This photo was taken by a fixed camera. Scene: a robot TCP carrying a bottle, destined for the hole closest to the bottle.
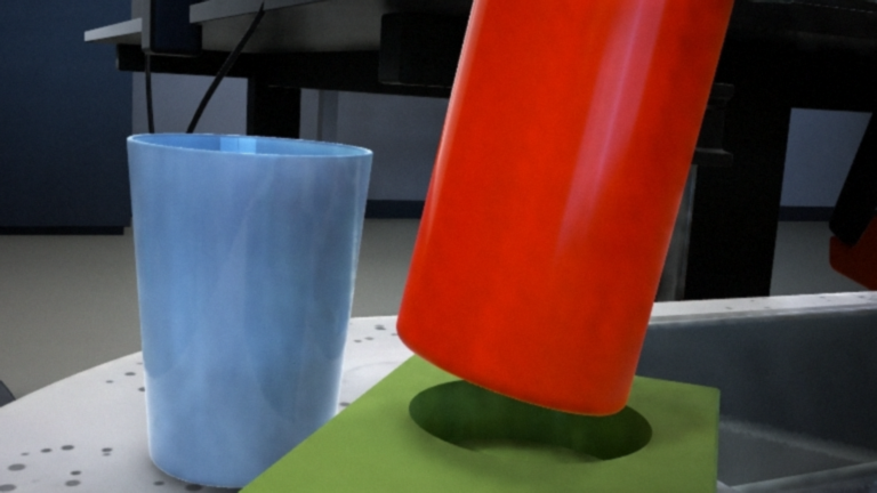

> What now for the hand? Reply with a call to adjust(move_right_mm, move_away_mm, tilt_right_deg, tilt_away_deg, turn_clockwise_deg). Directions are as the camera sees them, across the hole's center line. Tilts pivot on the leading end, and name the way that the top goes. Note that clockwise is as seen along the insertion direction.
adjust(3.7, 4.5, -13, -6, 0)
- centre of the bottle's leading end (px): [506, 372]
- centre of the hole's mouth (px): [529, 415]
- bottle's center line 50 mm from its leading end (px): [619, 32]
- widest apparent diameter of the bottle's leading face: 241 px
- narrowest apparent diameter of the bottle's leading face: 45 px
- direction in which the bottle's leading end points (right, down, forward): [-0.30, 0.95, 0.08]
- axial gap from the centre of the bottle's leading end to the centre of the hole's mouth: 7.6 mm
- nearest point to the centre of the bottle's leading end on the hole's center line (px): [533, 366]
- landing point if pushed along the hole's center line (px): [502, 423]
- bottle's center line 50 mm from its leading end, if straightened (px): [537, 12]
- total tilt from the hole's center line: 14°
